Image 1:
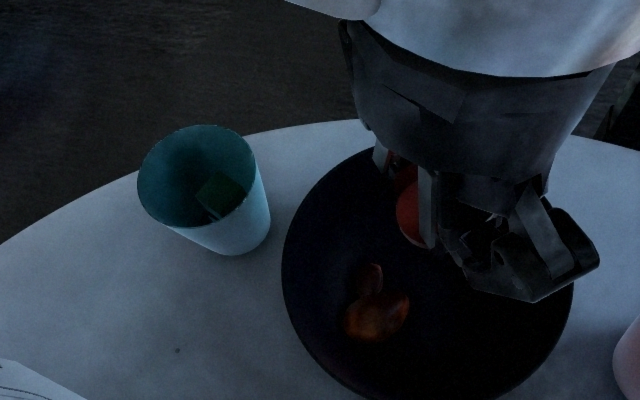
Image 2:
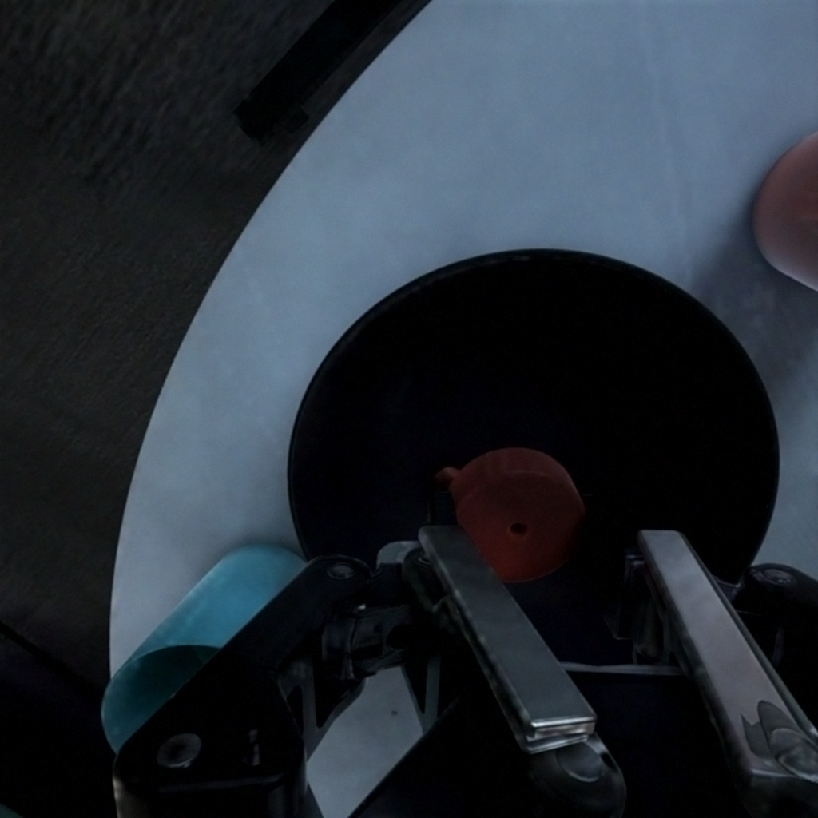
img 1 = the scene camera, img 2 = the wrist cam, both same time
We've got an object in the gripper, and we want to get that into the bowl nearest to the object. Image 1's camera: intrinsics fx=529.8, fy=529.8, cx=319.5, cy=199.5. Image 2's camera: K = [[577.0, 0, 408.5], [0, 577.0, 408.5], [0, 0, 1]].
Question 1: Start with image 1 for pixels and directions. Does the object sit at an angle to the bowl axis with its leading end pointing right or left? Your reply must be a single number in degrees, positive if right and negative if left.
3
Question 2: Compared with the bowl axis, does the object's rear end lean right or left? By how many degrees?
3 degrees left
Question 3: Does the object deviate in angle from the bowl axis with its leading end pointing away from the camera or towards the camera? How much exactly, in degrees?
7 degrees away
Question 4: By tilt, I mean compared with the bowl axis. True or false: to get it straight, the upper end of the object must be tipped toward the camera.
False
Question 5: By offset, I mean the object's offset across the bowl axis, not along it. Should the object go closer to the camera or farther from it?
Closer
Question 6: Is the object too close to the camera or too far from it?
Too far
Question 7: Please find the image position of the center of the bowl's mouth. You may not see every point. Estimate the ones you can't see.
(419, 259)
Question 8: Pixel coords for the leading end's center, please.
(432, 215)
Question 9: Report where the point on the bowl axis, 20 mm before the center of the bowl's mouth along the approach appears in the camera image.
(420, 248)
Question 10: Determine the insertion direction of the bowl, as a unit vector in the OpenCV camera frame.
[0.16, 0.42, 0.89]
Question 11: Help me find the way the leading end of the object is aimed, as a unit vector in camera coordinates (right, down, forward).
[0.23, 0.30, 0.93]
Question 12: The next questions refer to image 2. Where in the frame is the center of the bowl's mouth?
(523, 497)
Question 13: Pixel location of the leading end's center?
(509, 502)
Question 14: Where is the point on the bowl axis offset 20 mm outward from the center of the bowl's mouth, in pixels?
(531, 527)
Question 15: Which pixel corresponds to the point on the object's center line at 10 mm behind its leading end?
(515, 523)
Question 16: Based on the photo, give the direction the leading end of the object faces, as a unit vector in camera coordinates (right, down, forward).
[-0.02, -0.44, 0.90]
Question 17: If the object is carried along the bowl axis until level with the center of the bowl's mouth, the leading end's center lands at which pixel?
(499, 459)
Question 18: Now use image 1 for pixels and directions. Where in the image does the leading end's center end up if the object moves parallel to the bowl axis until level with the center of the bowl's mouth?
(431, 235)
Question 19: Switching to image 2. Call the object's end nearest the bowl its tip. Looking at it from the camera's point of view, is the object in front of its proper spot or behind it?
front
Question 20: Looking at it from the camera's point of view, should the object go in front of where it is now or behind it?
behind
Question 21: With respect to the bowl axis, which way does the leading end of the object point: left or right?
left
